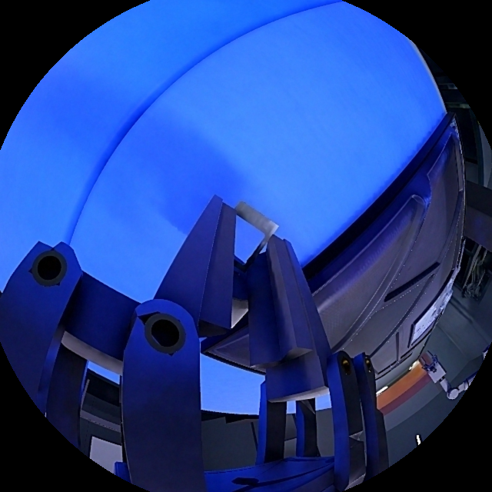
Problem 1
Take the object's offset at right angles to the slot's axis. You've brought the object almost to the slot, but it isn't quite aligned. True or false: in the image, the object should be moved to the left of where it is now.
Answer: True
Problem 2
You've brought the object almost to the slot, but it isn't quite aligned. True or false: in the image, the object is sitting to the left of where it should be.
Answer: False
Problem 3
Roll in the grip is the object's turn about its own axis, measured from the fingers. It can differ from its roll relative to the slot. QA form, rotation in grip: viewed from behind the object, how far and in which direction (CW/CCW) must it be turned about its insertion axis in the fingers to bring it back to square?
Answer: 19° CCW
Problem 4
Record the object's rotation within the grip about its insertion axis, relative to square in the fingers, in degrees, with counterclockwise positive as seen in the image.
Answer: -19°
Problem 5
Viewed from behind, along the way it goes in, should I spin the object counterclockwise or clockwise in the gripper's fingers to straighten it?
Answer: counterclockwise
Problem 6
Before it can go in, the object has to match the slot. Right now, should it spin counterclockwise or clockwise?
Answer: counterclockwise
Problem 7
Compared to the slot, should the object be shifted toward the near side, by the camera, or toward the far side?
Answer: Toward the near side, 3 mm.
